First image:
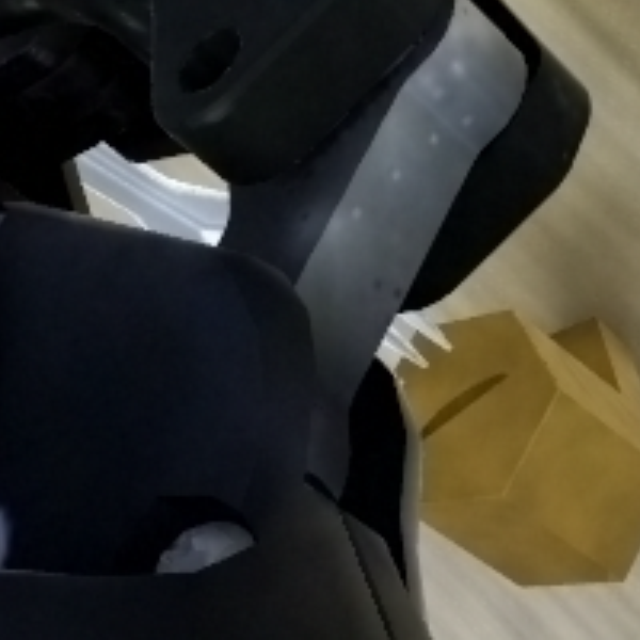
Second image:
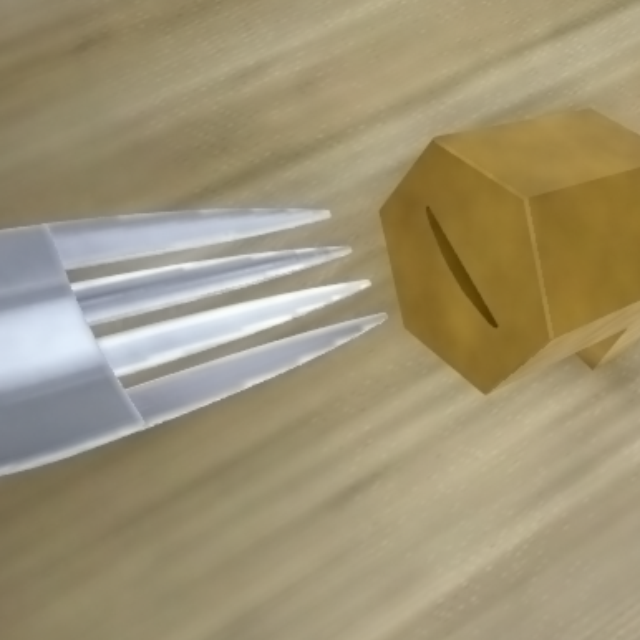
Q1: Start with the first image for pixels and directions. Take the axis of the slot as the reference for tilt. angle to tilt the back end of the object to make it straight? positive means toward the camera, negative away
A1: -4°
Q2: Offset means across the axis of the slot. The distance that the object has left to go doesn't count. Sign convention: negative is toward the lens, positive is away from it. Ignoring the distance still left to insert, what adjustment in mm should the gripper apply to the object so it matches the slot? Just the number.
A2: 8.0
